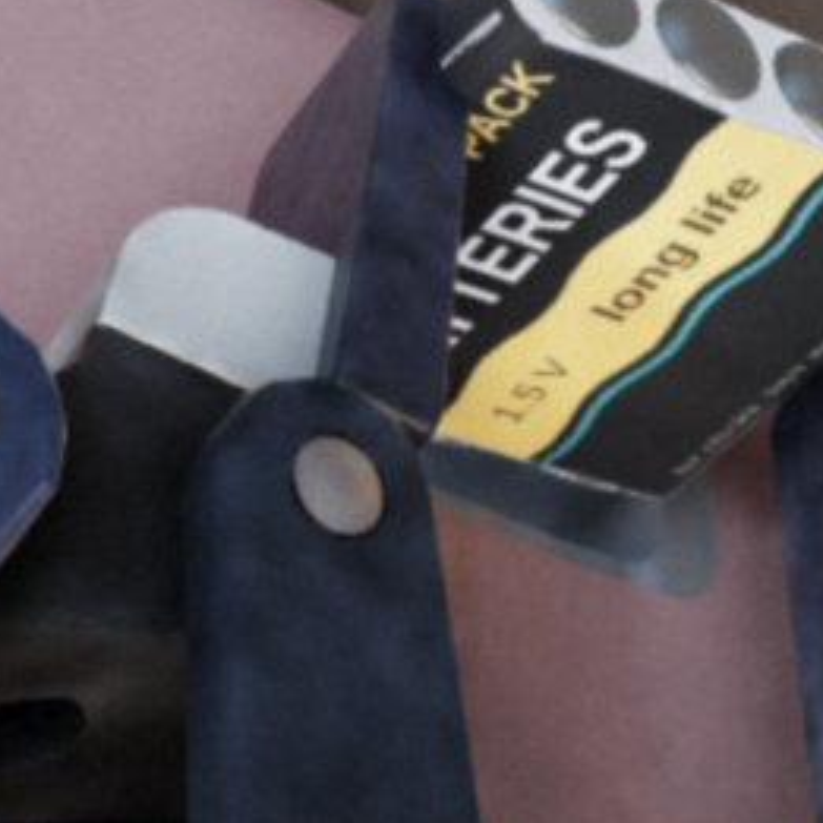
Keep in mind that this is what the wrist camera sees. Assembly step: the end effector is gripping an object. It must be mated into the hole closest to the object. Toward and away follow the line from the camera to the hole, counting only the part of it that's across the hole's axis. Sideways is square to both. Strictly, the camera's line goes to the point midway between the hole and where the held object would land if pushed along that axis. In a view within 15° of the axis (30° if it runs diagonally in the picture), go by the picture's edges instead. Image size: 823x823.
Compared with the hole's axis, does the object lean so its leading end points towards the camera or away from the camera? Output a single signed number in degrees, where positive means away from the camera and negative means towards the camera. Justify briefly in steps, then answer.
Leading end at (454, 387)
30 mm back along its center line: (667, 173)
If it were straight, that would be at (657, 177)
The difference has a component of 10.5 px away from the camera
At about 8.41 px/mm, that's 10.5 / 8.41 = 1.2 mm
Its rear end leans asin(1.2 / 30) = 2° that way, so its leading end points towards the camera
Final answer: -2

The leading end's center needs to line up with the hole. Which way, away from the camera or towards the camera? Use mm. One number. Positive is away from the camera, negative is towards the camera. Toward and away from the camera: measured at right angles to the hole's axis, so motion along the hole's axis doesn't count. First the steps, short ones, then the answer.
Leading end at (454, 387), hole at (431, 412)
Gap along the axis ≈ 1.9 mm
Pushed straight in, it lands at (442, 399)
Its miss has a component of 16.4 px away from the camera
Scale that way ≈ 9.72 px/mm
Offset = 16.4 / 9.72 = 1.7 mm
Final answer: -1.7

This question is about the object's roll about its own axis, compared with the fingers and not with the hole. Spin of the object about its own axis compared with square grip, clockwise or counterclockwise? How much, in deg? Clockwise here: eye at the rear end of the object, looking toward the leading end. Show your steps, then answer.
Across its leading end, its midline runs from (207, 312) to (672, 454)
Square in the fingers, that would run from (216, 267) to (675, 499)
So it's rolled about 10° counterclockwise
Final answer: 10 deg counterclockwise

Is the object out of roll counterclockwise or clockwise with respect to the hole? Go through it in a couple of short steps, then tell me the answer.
Across its leading end, its midline runs from (207, 312) to (672, 454)
Matched to the hole, that would run from (214, 276) to (675, 490)
So it's rolled about 8° counterclockwise
Final answer: counterclockwise

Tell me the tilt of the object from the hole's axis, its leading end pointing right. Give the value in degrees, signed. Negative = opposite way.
-1
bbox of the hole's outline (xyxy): [161, 241, 662, 582]
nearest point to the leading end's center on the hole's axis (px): (443, 399)
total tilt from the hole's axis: 2 deg
